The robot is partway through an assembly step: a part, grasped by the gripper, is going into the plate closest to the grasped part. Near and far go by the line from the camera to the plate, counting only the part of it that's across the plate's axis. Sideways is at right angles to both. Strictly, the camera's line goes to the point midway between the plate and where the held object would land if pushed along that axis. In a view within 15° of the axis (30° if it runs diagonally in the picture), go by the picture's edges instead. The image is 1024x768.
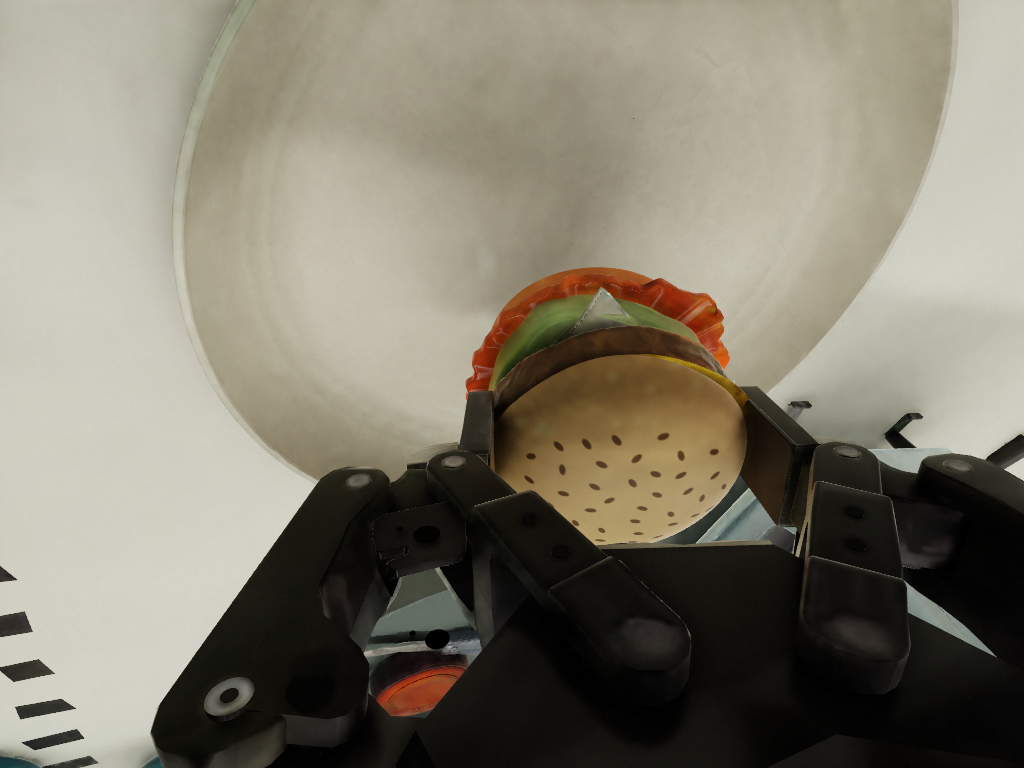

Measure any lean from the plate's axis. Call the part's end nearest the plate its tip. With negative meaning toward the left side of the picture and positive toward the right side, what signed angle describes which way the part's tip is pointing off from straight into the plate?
+13°
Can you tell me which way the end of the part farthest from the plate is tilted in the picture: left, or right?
Left
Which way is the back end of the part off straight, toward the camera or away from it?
Toward the camera, by 12°.
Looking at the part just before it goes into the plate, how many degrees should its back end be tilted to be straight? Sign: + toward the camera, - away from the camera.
-12°
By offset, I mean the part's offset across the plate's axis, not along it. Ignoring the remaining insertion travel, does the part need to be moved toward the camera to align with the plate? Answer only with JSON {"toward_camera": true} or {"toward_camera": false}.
{"toward_camera": true}
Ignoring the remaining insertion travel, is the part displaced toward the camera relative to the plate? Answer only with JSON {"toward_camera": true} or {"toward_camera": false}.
{"toward_camera": false}
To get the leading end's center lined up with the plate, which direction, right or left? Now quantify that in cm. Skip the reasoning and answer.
1.39 cm right
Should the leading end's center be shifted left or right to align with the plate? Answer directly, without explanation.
Right
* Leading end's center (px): (591, 354)
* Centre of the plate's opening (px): (602, 295)
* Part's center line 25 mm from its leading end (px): (601, 406)
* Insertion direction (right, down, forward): [-0.31, -0.68, 0.66]
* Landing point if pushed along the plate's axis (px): (576, 330)
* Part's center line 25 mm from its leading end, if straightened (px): (624, 407)
